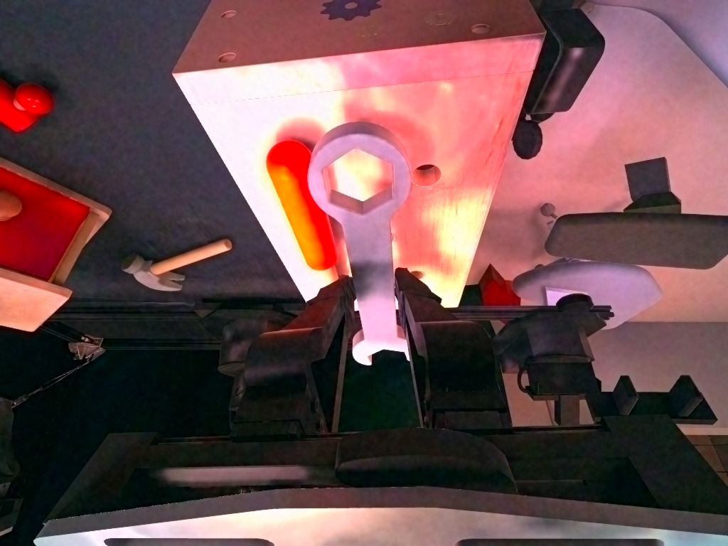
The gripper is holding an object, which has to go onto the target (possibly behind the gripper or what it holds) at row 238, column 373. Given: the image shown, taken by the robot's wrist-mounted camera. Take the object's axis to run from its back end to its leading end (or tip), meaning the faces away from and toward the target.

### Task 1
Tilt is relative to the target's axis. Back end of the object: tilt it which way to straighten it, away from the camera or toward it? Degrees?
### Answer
Away from the camera, 10.4°

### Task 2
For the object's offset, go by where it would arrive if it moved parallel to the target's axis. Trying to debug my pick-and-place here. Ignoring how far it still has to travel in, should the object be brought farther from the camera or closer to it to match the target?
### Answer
Farther
